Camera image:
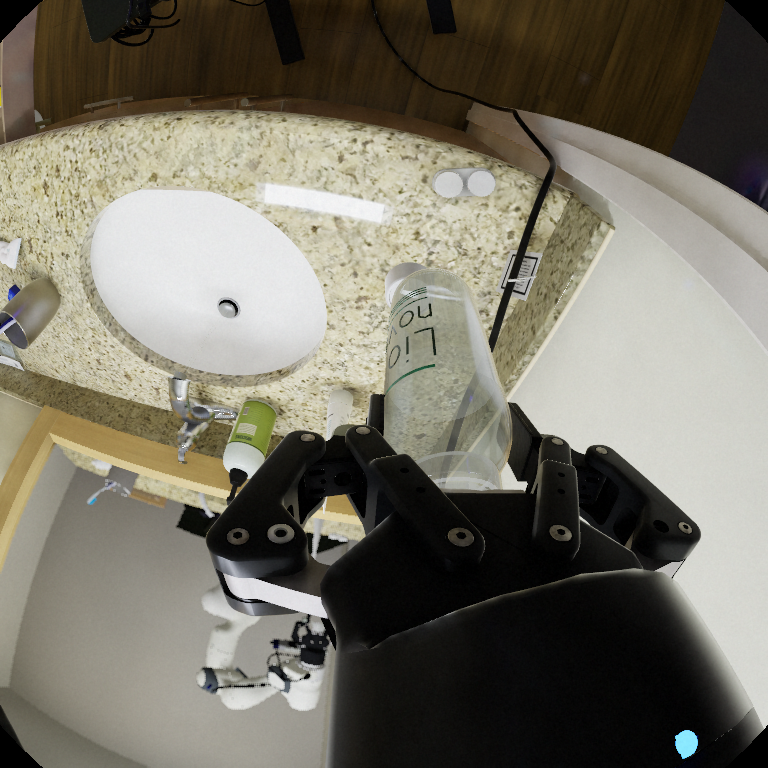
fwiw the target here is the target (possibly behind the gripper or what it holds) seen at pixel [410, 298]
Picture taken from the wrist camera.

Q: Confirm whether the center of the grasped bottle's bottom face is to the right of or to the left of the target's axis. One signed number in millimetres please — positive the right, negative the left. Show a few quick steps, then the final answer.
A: Leading end at (432, 303), target at (410, 298)
Gap along the axis ≈ 5.8 mm
Pushed straight on, it lands at (432, 298)
Its miss has a component of 22.1 px to the right
Scale that way ≈ 1.45 px/mm
Offset = 22.1 / 1.45 = 15.2 mm
Answer: 15.2
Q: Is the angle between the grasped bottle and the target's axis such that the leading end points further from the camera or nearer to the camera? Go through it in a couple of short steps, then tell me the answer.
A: If it were straight, the grasped bottle would be seen about 34° from end-on
It's seen about 32° from end-on
Its tail end leans 34 - 32 = 2° nearer to the camera, so its leading end points further from the camera
Answer: Further
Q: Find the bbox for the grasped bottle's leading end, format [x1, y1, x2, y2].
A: [392, 267, 472, 334]
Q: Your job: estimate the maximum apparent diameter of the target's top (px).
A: 48
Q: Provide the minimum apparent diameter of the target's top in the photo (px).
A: 39
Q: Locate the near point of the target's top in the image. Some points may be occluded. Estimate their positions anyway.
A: (408, 277)
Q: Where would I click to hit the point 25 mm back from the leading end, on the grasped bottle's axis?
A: (435, 324)
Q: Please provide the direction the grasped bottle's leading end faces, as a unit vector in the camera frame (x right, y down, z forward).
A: [0.04, -0.71, 0.71]
